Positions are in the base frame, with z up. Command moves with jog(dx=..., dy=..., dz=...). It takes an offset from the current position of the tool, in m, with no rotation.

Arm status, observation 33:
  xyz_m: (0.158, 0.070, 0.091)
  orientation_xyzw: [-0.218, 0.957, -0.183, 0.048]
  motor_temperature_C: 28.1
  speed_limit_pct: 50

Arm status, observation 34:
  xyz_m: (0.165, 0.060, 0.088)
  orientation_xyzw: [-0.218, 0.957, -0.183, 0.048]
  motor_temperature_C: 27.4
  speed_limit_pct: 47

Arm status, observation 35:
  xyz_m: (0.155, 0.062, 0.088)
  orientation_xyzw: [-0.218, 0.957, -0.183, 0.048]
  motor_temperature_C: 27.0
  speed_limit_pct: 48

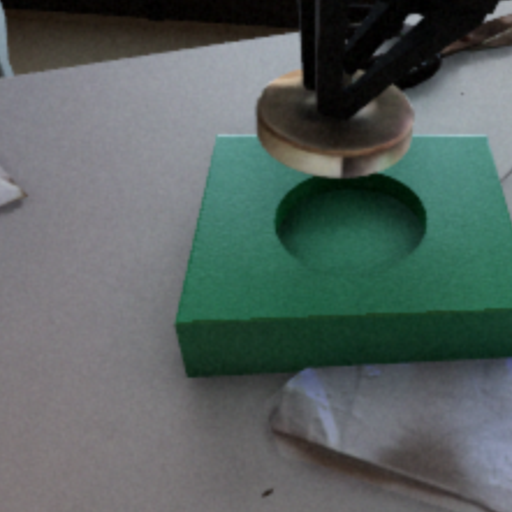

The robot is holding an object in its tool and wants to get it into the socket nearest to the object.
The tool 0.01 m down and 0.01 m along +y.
jog(dx=0.000, dy=0.010, dz=-0.010)
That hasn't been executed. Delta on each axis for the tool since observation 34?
(-0.010, 0.002, 0.000)
